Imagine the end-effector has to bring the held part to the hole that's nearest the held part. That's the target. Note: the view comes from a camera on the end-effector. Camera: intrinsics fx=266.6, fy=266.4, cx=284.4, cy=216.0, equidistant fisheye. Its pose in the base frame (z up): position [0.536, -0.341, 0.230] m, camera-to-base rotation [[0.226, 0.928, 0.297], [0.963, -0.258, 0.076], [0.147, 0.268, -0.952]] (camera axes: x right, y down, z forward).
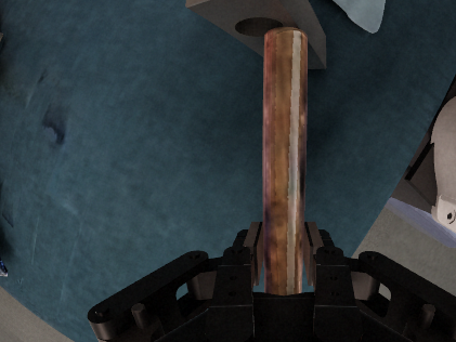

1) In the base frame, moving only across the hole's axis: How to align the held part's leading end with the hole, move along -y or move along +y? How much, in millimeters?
14.8 mm -y

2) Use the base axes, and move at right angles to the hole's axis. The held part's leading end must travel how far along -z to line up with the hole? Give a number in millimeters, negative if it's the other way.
-6.5

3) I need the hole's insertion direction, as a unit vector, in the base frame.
[-0.97, 0.23, 0.00]

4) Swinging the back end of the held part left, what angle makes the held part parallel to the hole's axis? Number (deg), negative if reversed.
0

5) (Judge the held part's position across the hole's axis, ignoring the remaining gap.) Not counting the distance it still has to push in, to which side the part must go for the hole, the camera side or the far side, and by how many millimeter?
To the camera side, 8.0 mm.

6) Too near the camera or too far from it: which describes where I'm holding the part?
Too far from it.

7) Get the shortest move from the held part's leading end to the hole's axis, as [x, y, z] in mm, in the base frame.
[-3.6, -14.8, 6.5]

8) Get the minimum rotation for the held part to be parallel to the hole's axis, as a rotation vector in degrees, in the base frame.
[0, 0, 0]

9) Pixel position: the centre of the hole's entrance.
x=259, y=27

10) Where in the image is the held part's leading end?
x=285, y=33

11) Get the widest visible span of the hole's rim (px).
49

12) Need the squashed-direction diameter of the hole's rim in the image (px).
19

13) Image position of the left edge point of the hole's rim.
x=234, y=28

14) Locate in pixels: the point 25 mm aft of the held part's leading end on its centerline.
x=285, y=74

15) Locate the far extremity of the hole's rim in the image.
x=260, y=36

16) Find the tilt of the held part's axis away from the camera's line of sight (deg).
66

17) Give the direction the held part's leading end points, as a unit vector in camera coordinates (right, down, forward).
[0.01, -0.96, -0.27]

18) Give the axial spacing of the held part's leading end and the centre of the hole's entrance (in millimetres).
0.3

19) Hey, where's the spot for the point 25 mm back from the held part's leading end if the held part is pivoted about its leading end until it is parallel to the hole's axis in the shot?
x=285, y=74
